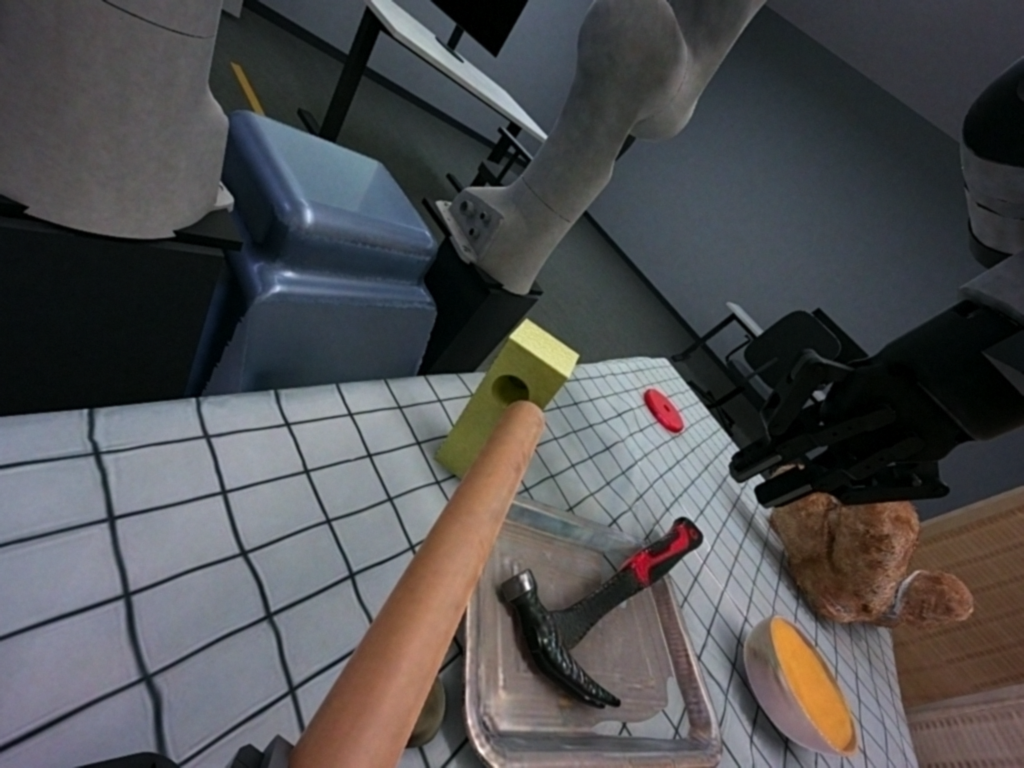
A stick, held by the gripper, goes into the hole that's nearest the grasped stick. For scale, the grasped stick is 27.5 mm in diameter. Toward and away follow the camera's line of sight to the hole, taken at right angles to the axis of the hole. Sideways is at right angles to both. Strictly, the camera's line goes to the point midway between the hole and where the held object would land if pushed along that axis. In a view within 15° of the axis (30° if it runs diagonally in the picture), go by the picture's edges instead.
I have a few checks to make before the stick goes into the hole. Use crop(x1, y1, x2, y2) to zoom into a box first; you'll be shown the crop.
crop(390, 340, 620, 570)
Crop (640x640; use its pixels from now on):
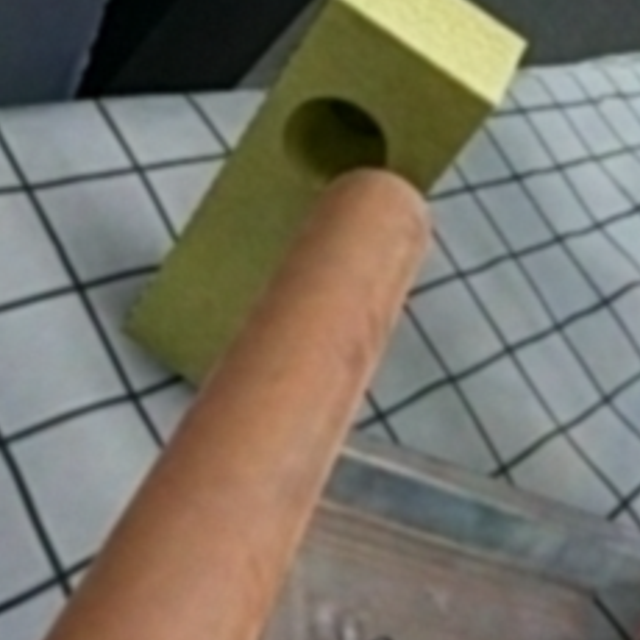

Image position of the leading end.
(376, 217)

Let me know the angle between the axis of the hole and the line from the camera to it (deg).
33.1°

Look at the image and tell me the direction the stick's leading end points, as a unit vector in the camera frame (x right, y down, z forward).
[0.30, -0.45, 0.84]

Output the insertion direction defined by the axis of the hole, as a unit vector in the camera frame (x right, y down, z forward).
[0.31, -0.43, 0.85]

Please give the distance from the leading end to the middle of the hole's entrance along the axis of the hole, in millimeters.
27.3 mm

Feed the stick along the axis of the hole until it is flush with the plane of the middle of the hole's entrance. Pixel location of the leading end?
(406, 163)

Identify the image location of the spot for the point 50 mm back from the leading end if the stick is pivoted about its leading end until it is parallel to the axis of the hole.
(306, 343)

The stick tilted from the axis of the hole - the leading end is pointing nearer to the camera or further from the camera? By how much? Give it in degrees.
nearer, 1.0°
